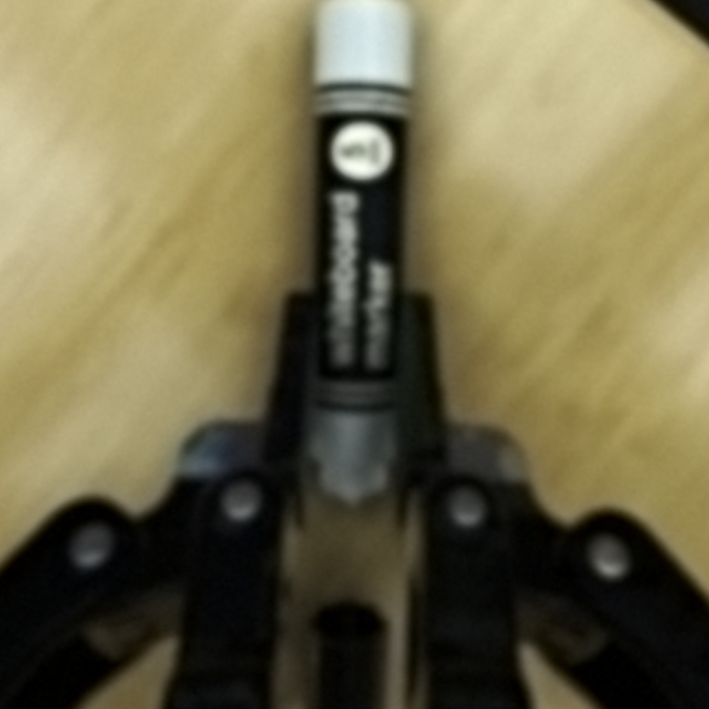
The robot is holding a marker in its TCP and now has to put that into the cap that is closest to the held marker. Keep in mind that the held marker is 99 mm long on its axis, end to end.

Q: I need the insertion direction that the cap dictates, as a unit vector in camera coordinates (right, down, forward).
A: [-0.04, 1.00, 0.02]
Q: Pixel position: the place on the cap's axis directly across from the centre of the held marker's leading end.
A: [352, 507]
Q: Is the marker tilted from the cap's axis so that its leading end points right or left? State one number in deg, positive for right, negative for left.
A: +1
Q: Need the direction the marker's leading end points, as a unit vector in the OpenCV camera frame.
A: [-0.03, 1.00, 0.03]
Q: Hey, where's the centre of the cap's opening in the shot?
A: [347, 621]
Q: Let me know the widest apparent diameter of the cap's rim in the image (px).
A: 67
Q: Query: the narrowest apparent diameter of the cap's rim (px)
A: 40
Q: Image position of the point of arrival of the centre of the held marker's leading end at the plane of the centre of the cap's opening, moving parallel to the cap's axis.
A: [347, 617]
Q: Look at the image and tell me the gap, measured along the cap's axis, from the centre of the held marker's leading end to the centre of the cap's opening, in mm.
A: 23.2
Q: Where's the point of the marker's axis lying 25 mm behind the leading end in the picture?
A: [355, 381]
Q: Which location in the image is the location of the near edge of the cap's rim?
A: [347, 643]
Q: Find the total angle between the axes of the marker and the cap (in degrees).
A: 1
